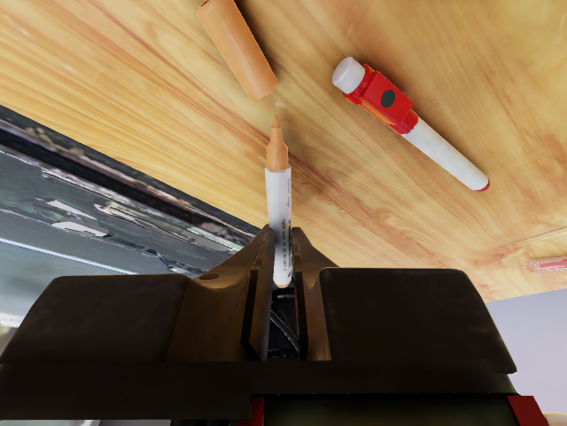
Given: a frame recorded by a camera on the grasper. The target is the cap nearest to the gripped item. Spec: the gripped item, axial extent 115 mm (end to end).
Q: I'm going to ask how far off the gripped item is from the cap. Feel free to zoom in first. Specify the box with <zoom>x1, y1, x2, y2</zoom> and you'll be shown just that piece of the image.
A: <zoom>200, 50, 340, 190</zoom>
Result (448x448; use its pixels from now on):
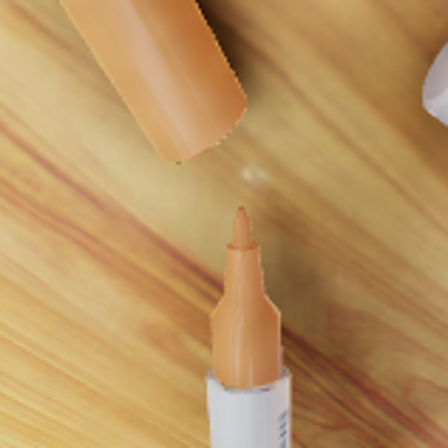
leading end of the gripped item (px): (241, 207)
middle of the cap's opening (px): (204, 130)
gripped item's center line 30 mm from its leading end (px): (249, 406)
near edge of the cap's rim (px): (213, 145)
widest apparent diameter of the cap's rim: 90 px
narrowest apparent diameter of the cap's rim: 34 px
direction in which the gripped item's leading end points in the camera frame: [-0.02, -0.79, -0.61]

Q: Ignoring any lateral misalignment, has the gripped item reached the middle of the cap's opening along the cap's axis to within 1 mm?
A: no
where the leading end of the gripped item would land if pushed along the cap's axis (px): (197, 136)

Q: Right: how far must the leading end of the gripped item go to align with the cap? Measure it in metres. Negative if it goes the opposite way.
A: 0.0011

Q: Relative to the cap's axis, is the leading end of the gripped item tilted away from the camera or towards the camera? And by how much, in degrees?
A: away, 9 degrees

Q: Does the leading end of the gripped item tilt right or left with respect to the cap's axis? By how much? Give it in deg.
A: right, 30 degrees
